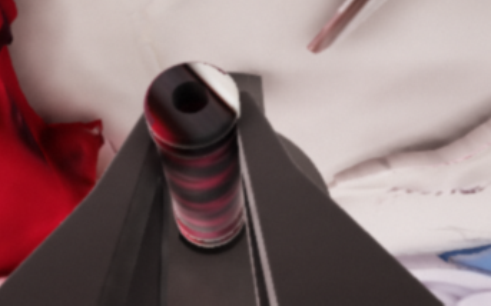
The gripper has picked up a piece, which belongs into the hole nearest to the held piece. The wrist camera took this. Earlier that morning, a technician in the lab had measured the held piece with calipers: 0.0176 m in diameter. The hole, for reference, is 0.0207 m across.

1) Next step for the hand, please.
Shift the piece 5 mm away from the camera. Then guide it straight in.
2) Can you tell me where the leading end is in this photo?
(210, 214)
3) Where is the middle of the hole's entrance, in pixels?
(211, 218)
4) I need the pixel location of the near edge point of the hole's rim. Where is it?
(217, 254)
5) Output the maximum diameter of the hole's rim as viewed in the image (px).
75
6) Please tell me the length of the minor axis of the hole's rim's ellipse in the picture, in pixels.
69
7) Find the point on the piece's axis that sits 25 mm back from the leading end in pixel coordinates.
(202, 169)
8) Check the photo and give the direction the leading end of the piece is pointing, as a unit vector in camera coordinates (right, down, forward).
[0.06, 0.57, 0.82]
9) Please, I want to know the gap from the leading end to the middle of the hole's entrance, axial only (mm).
15
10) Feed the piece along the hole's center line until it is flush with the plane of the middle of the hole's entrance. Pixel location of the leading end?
(214, 236)
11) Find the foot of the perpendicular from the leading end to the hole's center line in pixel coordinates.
(206, 194)
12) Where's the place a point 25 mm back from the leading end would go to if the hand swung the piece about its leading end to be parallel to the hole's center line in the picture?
(201, 166)
